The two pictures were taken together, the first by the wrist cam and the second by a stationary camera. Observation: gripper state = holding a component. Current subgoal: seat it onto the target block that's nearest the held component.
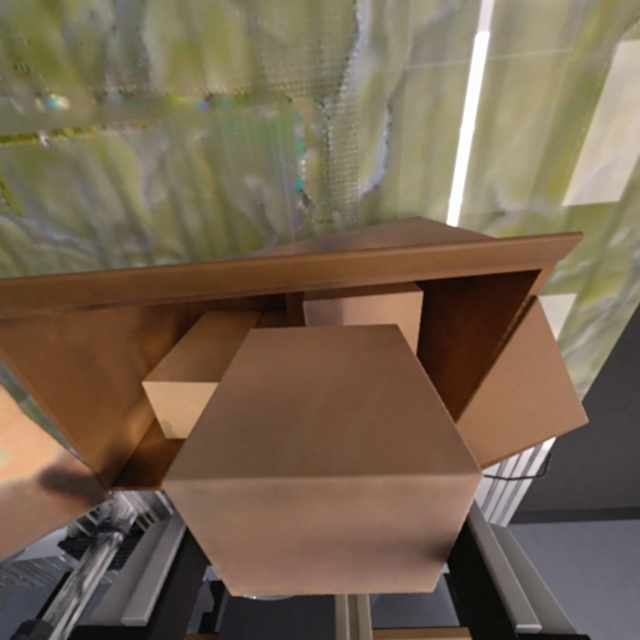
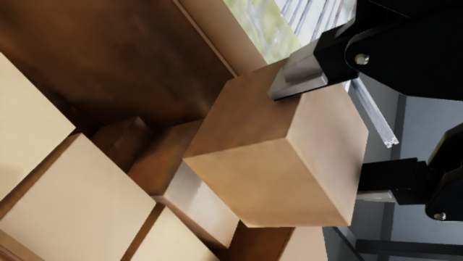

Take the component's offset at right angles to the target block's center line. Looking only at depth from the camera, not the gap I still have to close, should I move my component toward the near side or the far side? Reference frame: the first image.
Toward the far side.
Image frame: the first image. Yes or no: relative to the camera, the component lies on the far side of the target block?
No
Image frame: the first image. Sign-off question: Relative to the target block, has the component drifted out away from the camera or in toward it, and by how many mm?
In toward the camera, 6 mm
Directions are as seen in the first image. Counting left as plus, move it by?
18 mm
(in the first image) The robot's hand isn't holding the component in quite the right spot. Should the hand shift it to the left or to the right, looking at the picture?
It should shift it to the left.
